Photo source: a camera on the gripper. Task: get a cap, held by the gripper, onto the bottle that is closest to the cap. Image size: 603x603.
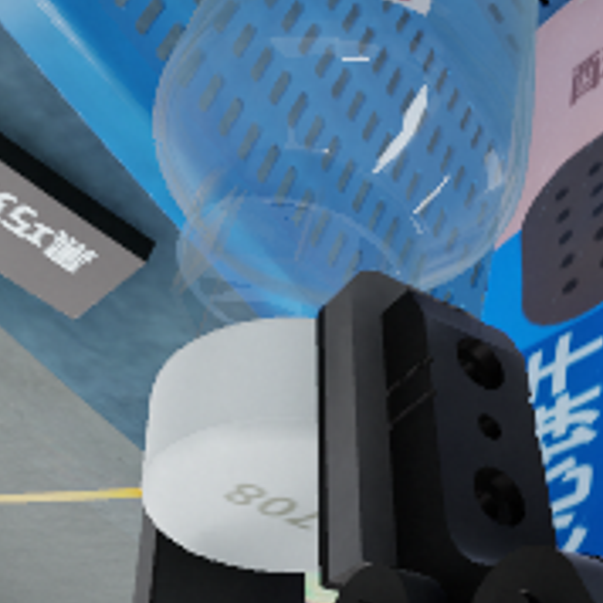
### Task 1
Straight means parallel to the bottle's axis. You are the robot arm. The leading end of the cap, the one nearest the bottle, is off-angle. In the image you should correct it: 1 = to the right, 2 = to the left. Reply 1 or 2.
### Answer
1

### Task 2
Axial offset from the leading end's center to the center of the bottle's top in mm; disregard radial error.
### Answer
10.2 mm

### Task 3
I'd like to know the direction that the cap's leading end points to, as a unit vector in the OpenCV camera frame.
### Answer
[-0.02, -0.62, 0.79]

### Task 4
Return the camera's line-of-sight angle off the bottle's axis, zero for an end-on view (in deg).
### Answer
56 deg

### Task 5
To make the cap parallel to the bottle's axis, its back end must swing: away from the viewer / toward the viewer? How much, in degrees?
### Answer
Away, 6 deg

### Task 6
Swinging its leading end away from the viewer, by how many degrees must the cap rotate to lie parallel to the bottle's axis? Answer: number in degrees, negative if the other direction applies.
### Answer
-6

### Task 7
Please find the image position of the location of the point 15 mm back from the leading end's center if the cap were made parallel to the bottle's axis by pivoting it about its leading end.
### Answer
(262, 502)

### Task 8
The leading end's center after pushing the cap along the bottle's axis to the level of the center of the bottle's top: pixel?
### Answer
(312, 337)

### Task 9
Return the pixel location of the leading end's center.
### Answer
(293, 400)

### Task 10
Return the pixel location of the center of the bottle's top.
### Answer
(278, 326)
